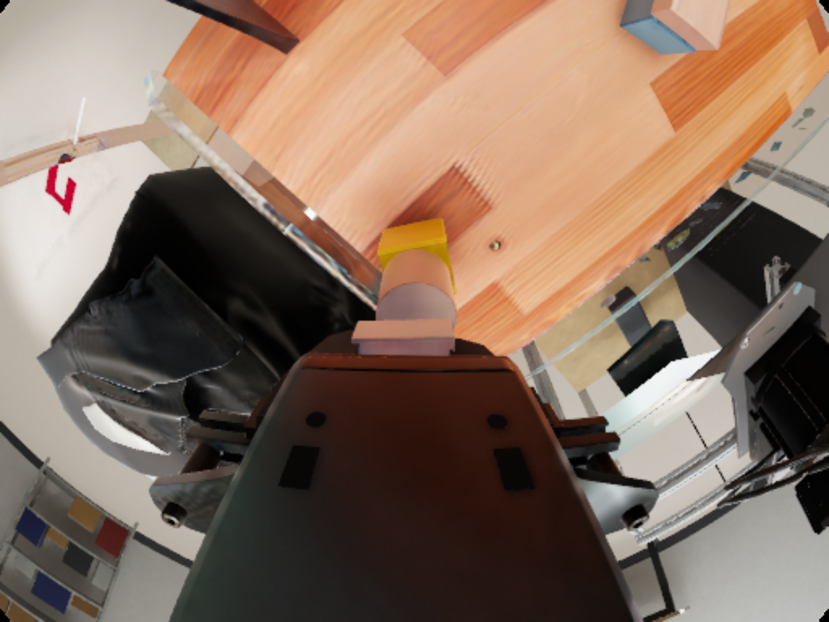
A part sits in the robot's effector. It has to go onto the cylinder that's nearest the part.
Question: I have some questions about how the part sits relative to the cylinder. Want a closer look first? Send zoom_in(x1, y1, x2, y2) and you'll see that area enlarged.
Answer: zoom_in(280, 200, 480, 400)
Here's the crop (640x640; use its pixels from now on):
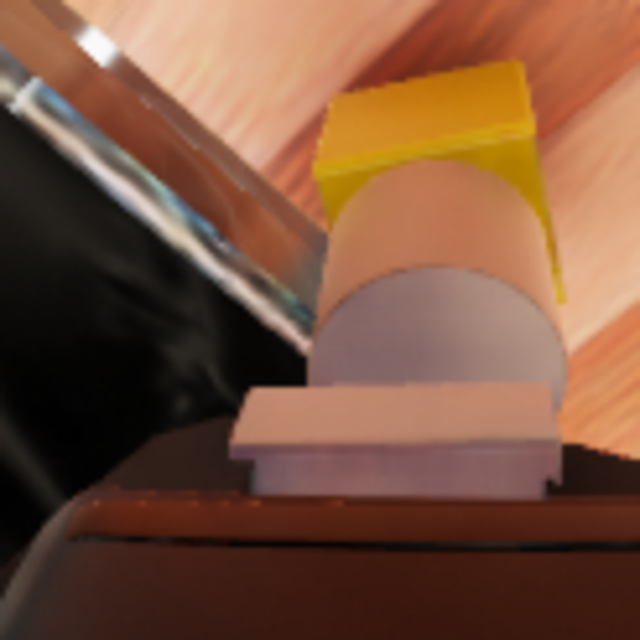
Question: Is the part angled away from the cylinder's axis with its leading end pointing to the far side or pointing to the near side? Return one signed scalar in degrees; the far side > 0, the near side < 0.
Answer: 13
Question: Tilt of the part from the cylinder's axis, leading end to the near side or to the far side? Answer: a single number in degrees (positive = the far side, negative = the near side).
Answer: 13
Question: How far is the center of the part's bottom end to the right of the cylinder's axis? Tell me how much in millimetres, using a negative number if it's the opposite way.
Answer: -3.5
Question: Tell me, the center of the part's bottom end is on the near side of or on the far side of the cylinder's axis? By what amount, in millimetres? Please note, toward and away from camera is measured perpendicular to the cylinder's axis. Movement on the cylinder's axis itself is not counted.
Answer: 7.7 mm to the far side
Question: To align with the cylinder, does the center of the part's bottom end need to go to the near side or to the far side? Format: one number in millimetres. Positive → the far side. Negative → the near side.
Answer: -7.7
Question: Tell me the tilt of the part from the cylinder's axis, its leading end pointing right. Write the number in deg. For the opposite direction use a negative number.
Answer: 0
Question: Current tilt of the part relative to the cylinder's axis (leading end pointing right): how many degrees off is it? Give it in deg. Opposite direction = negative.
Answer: 0
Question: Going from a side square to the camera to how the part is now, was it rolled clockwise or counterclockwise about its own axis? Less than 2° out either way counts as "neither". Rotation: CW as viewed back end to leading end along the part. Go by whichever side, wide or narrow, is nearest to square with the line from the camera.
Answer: counterclockwise
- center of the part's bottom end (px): (401, 512)
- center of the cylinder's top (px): (437, 381)
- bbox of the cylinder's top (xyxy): [305, 265, 568, 484]
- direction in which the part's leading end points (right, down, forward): [-0.01, -0.33, 0.94]
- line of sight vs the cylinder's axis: 33°
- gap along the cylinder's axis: 13.6 mm
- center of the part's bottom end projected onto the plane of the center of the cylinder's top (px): (404, 436)
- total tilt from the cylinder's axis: 13°
